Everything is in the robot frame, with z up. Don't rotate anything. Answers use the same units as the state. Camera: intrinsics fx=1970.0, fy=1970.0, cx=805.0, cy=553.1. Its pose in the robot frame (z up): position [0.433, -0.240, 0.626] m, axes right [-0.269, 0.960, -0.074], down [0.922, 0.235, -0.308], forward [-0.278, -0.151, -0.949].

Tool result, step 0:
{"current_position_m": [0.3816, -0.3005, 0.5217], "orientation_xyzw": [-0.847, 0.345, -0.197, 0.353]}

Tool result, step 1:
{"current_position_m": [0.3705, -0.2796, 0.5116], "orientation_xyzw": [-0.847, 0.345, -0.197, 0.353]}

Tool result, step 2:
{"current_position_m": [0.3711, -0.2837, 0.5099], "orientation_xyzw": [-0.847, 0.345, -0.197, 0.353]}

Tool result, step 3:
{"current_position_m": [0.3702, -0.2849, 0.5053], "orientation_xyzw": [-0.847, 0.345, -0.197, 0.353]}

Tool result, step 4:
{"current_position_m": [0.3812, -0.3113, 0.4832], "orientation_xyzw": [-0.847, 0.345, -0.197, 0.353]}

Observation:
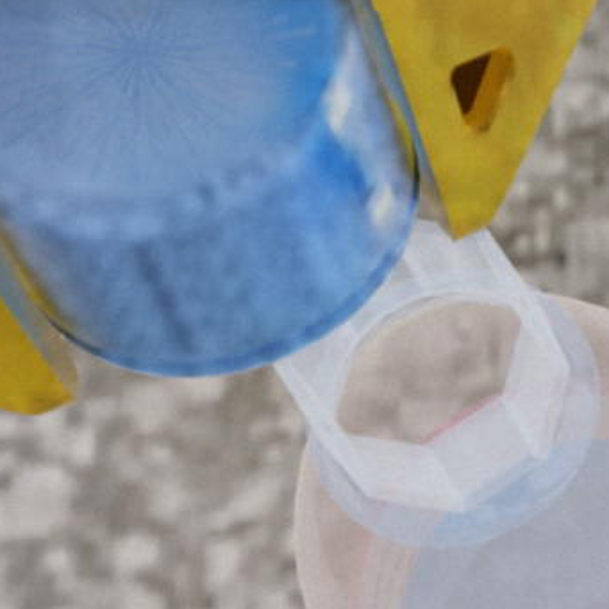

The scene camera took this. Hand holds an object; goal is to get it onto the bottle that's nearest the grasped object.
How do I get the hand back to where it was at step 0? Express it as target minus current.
[0.0004, 0.0108, 0.0385]
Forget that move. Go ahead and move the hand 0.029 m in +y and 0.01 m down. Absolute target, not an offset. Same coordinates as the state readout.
[0.3812, -0.2823, 0.4732]
